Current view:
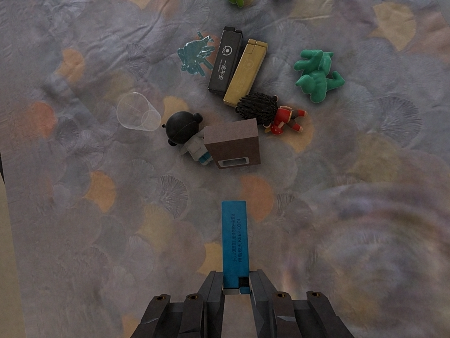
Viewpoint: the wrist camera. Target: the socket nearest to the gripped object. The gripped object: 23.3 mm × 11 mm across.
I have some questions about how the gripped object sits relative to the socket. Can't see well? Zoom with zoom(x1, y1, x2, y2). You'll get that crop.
zoom(130, 128, 340, 338)
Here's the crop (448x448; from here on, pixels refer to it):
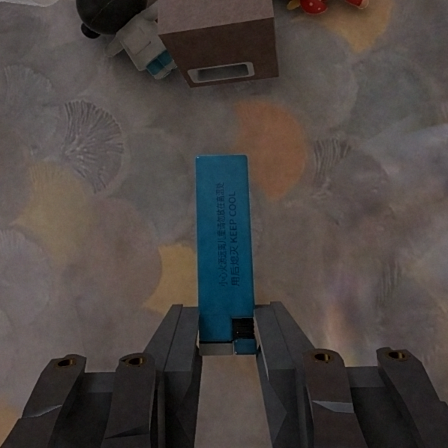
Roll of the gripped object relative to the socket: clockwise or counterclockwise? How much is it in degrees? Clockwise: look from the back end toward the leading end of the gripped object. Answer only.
9° clockwise
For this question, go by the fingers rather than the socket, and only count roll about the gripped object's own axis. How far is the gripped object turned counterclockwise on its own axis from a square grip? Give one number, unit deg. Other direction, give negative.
0
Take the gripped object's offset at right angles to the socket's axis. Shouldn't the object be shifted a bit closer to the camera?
Yes
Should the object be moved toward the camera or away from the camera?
toward the camera
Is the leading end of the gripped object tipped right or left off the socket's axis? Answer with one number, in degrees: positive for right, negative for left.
1
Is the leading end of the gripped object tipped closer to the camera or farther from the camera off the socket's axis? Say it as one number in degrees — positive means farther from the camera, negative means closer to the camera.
-12
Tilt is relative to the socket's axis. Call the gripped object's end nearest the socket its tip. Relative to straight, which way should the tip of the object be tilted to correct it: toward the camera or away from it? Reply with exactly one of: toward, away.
away
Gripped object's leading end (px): (221, 155)
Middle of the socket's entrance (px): (221, 72)
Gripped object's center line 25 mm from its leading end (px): (223, 213)
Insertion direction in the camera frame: [-0.04, -0.91, 0.41]
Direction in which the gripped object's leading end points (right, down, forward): [-0.03, -0.98, 0.21]
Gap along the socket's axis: 36 mm
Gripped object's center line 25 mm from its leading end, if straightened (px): (224, 212)
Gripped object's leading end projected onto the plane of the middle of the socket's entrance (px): (217, 83)
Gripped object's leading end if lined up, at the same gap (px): (226, 148)
